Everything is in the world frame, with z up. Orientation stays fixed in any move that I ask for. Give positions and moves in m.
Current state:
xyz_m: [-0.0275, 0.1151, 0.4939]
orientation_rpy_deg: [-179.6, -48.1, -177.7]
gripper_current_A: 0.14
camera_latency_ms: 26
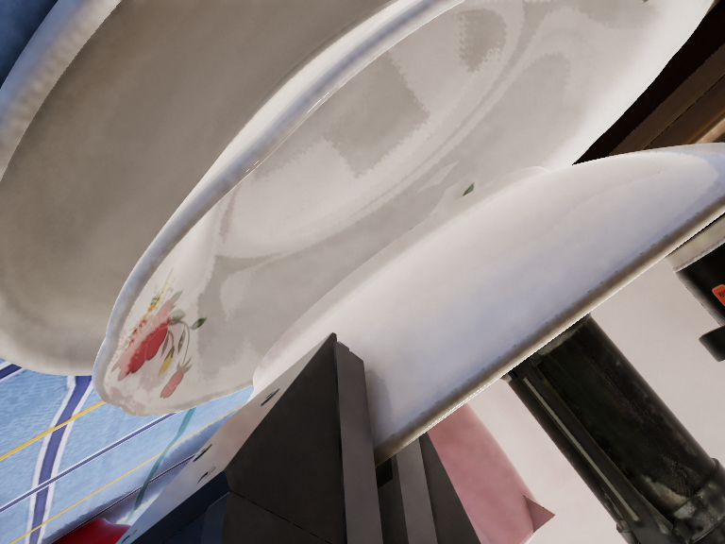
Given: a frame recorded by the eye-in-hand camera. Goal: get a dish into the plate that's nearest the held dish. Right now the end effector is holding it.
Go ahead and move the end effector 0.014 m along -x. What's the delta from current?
[-0.0140, 0.0000, 0.0000]
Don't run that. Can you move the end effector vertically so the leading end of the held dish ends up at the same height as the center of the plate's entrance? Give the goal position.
[-0.0275, 0.1151, 0.4843]
